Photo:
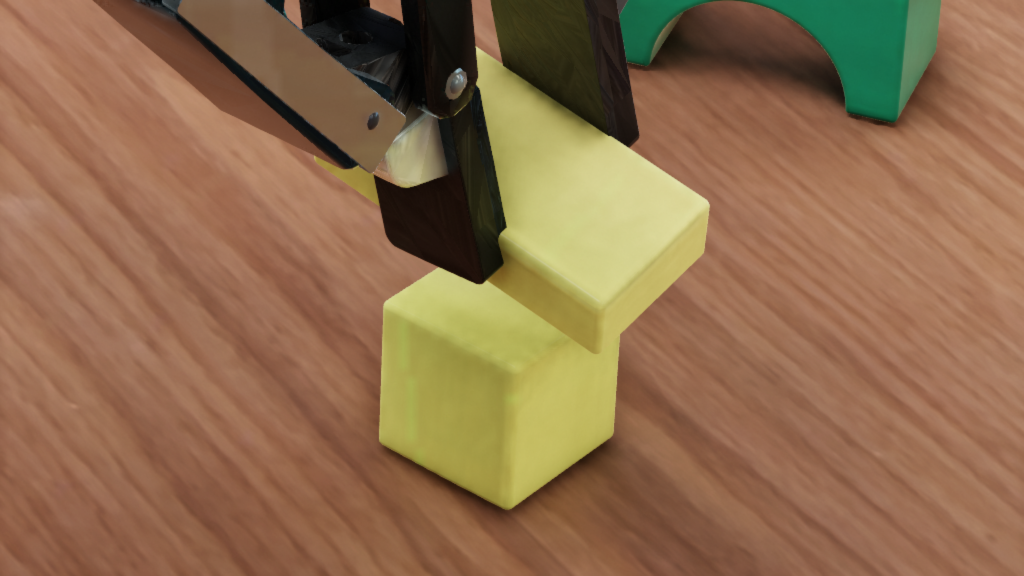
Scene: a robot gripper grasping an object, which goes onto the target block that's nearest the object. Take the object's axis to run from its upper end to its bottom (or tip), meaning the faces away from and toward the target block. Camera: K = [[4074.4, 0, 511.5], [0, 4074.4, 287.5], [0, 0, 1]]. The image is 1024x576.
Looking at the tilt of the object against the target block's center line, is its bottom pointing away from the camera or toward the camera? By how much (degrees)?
17° away
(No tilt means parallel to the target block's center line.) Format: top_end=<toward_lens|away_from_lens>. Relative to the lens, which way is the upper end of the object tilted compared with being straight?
top_end=toward_lens
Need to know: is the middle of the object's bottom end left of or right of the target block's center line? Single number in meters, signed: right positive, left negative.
0.0000
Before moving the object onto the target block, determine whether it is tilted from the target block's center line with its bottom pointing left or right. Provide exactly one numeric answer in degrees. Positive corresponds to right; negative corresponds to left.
-2
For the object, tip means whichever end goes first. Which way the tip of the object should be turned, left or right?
It should be turned to the right.
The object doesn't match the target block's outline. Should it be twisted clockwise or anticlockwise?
clockwise
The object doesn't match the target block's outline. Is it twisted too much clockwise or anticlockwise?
anticlockwise
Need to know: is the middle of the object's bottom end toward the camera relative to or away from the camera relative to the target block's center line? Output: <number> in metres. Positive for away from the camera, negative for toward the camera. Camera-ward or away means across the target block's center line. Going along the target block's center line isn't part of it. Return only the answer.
0.0002
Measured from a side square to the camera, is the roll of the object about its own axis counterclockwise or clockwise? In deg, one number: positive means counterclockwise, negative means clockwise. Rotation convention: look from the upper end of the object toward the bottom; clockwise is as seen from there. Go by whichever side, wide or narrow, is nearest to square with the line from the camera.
-35
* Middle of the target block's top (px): (503, 297)
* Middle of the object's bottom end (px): (507, 208)
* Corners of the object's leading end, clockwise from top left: (310, 163), (423, 63), (706, 253), (596, 360)
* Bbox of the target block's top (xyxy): [379, 227, 627, 371]
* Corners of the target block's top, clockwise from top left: (379, 299), (492, 227), (627, 296), (515, 371)
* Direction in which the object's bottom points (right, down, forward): [-0.06, 0.60, 0.80]
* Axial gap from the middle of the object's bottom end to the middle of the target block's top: 0.0179 m
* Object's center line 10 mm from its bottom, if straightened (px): (510, 157)
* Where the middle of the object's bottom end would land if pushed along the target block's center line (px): (503, 297)
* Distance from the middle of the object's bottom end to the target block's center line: 0.0002 m
